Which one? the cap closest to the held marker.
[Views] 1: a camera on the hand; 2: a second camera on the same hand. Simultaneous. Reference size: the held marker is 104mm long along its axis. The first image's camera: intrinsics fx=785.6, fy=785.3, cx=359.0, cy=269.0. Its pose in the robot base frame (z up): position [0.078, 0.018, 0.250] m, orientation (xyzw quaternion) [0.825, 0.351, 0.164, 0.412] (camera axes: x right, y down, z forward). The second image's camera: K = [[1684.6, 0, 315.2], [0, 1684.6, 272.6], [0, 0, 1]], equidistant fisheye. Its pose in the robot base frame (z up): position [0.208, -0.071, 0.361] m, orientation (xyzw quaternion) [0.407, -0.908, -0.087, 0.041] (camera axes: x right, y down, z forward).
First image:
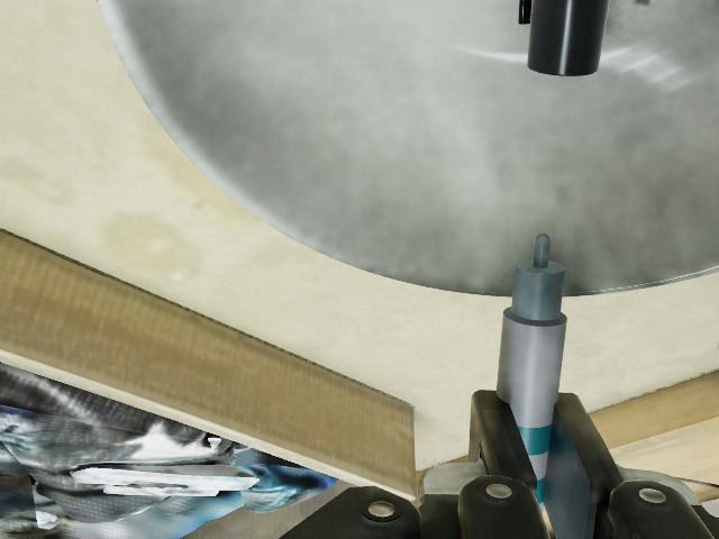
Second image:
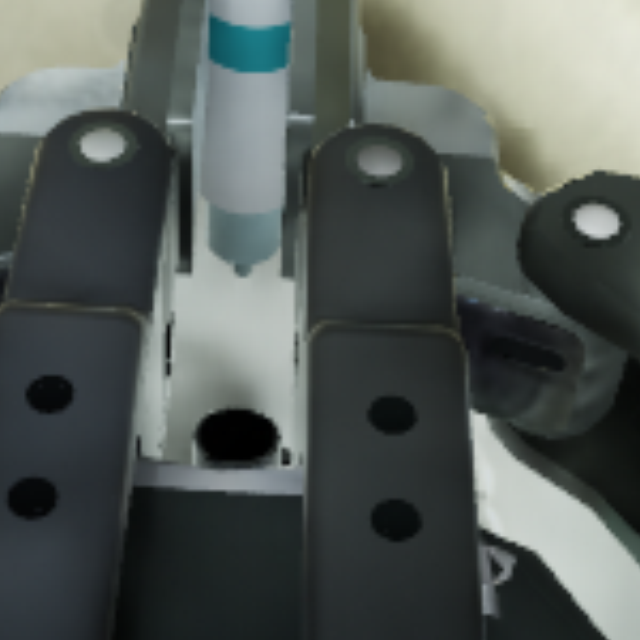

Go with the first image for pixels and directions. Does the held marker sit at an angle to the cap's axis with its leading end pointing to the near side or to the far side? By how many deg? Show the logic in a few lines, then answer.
Leading end at [543, 232]
30 mm back along its center line: [529, 377]
If it were straight, that would be at [527, 365]
The difference has a component of 13.5 px to the near side
At about 2.7 px/mm, that's 13.5 / 2.7 = 5.0 mm
Its back end leans asin(5.0 / 30) = 10° that way, so its leading end points to the far side
=> far side, 10°

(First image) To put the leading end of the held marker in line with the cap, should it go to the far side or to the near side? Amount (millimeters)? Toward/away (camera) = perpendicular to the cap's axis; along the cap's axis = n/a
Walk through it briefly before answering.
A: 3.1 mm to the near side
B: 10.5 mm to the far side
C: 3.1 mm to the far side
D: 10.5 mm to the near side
The first image: leading end at [543, 232], cap at [562, 68]
The second image: leading end at [242, 274], cap at [236, 435]
Let g be the gap along the axis, d the offset away from the first image's camera, and s the offset to the right in the first image
s ≈ 0.2 mm
In the first image it looks 30.2 mm out along the axis: 0.98 g - 0.21 d = 30.2
In the second image it looks 20.2 mm out along the axis: 0.74 g + 0.67 d - 0.13 s = 20.2
Solving: g = 30.1 mm, d = -3.1 mm
=> C

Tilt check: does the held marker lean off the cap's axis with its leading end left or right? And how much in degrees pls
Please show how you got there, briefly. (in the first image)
Leading end at [543, 232]
30 mm back along its center line: [529, 377]
If it were straight, that would be at [527, 365]
The difference has a component of 2.8 px right
At about 5.04 px/mm, that's 2.8 / 5.04 = 0.6 mm
Its back end leans asin(0.6 / 30) = 1° that way, so its leading end points left
=> left, 1°

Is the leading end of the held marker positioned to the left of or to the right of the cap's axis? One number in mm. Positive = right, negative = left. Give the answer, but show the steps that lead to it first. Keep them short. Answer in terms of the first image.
Leading end at [543, 232], cap at [562, 68]
Gap along the axis ≈ 30.2 mm
Pushed straight in, it lands at [562, 72]
Its miss has a component of 1.0 px right
Scale that way ≈ 5.9 px/mm
Offset = 1.0 / 5.9 = 0.2 mm
=> 0.2

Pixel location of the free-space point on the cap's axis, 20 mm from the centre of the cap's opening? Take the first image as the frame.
[549, 176]

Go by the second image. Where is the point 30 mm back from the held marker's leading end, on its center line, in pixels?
[249, 92]

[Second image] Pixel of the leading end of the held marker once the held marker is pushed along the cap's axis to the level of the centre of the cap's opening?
[239, 450]
